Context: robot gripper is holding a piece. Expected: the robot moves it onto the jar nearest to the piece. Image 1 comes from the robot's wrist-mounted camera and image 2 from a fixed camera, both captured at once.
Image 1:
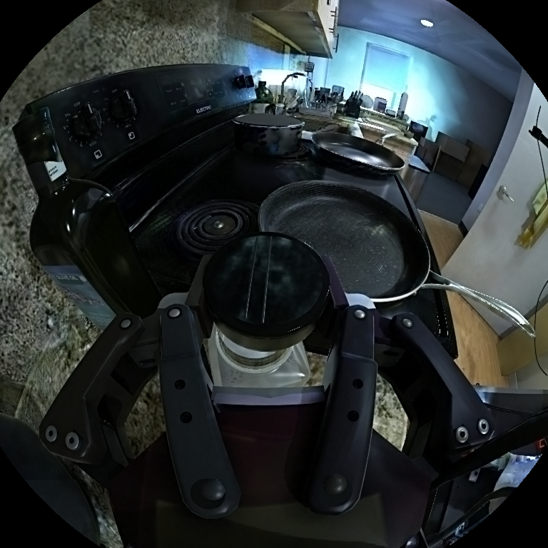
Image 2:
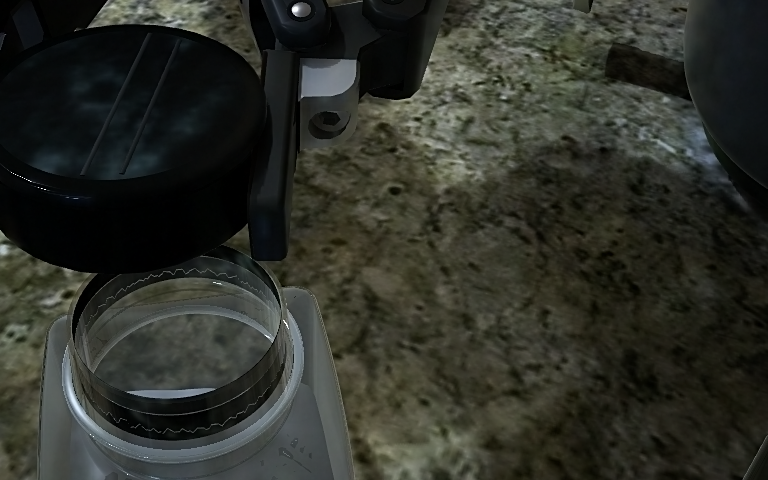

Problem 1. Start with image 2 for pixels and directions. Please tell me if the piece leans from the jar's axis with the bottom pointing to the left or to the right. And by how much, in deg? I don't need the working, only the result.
left, 1°

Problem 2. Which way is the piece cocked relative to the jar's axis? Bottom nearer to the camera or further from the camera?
nearer

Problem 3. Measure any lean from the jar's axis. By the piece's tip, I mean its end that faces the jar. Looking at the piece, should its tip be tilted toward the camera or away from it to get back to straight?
away

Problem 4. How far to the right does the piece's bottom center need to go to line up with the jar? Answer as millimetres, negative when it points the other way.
5

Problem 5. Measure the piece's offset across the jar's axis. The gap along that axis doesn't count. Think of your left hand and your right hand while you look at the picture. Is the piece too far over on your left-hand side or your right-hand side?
It's too far over on the left-hand side.

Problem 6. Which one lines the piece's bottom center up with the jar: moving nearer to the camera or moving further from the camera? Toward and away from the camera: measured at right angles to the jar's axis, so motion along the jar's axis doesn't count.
nearer

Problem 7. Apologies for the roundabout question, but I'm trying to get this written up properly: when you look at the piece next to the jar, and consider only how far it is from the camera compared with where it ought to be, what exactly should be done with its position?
Move it closer to the camera
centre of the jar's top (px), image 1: (254, 324)
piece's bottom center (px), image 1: (266, 298)
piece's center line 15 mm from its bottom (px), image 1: (266, 280)
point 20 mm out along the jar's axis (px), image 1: (254, 307)
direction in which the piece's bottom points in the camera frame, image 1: [-0.05, 0.61, 0.79]
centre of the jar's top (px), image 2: (177, 313)
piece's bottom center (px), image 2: (132, 178)
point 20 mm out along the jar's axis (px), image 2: (168, 251)
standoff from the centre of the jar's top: 36 mm
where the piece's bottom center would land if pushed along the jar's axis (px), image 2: (153, 297)
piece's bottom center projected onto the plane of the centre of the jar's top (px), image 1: (264, 330)

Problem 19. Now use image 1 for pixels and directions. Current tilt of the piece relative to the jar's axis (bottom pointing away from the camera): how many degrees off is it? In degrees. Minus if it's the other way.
2
